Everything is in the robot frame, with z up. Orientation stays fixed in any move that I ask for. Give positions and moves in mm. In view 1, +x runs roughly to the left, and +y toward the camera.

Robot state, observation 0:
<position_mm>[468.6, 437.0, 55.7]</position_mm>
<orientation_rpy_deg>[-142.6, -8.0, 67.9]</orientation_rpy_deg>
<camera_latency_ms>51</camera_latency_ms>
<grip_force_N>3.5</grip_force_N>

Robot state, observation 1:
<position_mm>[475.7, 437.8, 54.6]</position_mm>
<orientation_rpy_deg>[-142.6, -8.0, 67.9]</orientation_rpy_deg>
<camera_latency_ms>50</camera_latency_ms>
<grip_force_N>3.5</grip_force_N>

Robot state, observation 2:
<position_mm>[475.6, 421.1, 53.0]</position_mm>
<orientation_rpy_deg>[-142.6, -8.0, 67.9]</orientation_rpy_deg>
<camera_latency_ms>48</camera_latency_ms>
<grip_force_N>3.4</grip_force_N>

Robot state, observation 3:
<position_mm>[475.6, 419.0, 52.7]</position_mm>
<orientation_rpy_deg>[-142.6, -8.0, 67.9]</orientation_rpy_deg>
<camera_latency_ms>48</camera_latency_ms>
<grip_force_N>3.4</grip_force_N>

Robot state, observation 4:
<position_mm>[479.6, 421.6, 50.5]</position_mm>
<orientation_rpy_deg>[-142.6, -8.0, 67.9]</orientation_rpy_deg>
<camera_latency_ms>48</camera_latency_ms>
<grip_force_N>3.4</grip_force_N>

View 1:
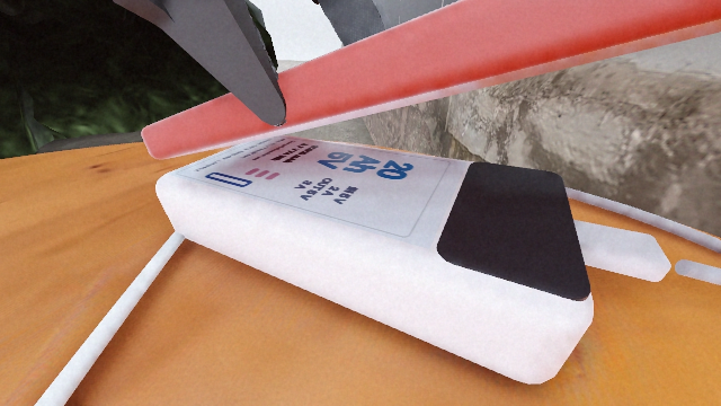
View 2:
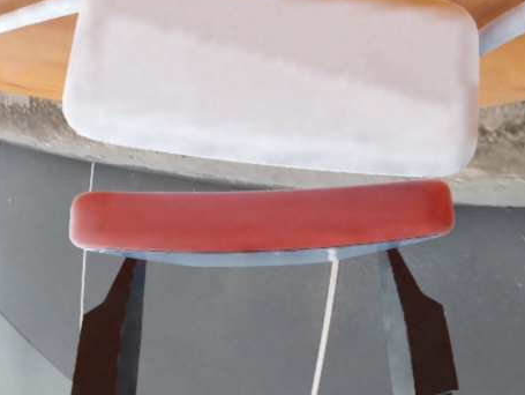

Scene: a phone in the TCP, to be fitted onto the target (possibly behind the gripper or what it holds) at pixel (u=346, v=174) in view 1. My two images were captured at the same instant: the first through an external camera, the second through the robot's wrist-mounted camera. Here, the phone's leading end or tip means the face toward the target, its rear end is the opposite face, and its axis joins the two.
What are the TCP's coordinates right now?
[479.6, 421.6, 50.5]

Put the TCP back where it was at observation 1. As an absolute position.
[475.7, 437.8, 54.6]

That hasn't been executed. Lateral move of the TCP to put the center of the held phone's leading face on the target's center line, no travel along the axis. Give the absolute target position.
[501.2, 416.6, 50.5]
